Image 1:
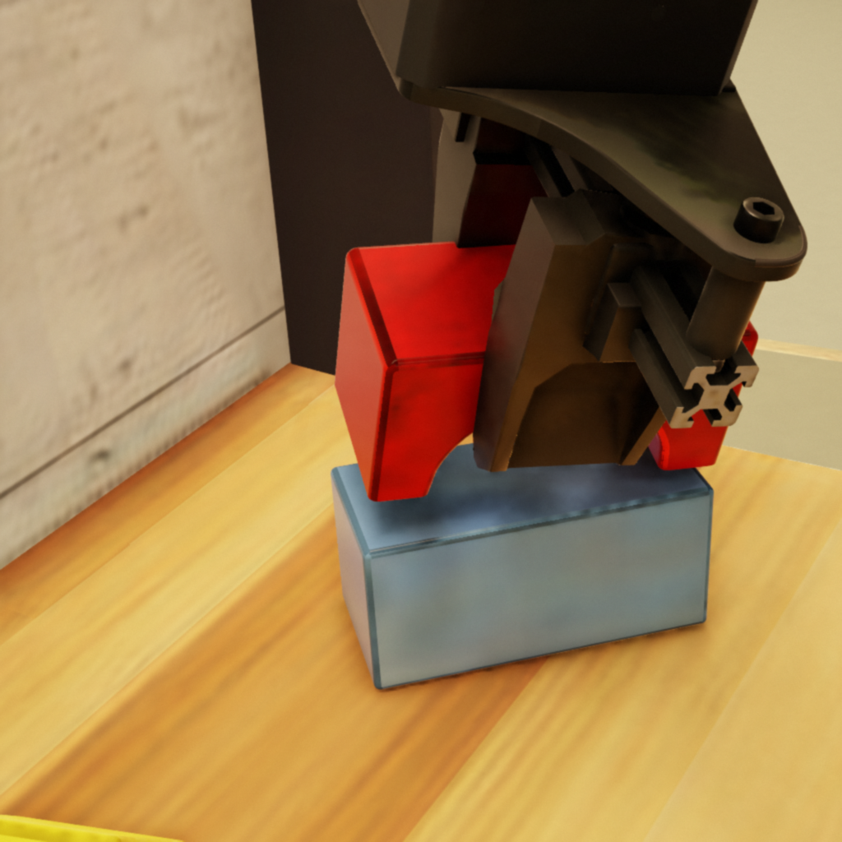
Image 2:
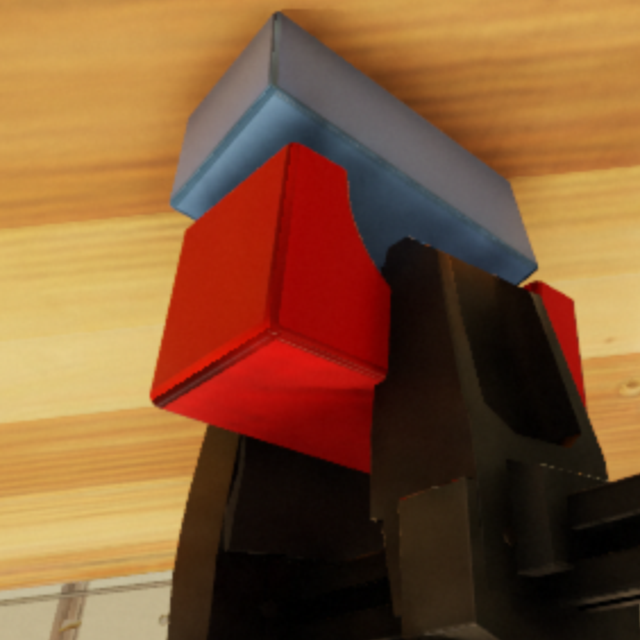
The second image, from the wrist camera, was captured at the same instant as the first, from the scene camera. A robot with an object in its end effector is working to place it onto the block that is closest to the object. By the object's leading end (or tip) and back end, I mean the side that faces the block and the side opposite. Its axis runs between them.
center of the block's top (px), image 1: (517, 476)
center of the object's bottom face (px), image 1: (523, 423)
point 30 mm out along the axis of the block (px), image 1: (513, 318)
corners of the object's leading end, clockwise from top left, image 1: (332, 381), (657, 353), (718, 466), (369, 503)
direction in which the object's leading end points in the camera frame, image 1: [-0.11, 0.72, 0.68]
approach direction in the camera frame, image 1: [0.05, 0.87, 0.49]
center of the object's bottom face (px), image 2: (391, 267)
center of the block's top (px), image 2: (365, 240)
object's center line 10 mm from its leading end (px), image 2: (389, 320)
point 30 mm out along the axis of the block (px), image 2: (377, 371)
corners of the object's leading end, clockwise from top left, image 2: (182, 231), (292, 137), (576, 300), (458, 356)
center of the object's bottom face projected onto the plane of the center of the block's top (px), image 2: (387, 235)
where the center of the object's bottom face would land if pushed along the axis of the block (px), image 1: (524, 465)
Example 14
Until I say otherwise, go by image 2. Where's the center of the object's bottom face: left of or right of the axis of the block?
right
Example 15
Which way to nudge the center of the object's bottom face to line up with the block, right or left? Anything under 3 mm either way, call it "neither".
left
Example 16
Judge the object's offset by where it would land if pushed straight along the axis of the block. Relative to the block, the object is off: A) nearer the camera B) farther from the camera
A
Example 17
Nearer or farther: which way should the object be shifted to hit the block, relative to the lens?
Farther
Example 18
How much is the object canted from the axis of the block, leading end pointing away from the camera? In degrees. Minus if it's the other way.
-15.0
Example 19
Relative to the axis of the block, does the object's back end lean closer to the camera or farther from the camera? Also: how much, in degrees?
15.0 degrees farther
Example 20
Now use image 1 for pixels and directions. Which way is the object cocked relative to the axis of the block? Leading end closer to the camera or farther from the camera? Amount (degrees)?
13.4 degrees farther
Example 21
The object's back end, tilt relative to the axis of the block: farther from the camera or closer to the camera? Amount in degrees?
13.4 degrees closer
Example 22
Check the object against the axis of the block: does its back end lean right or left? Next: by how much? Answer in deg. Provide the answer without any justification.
9.7 degrees right
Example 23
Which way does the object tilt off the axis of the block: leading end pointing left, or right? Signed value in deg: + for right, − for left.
-9.7
